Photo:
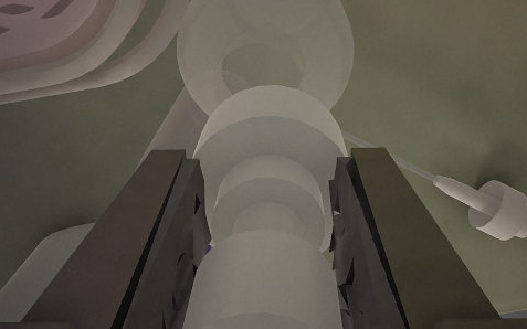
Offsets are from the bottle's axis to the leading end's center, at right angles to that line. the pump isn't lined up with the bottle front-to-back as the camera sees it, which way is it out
back, away from the camera
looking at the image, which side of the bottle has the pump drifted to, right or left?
right
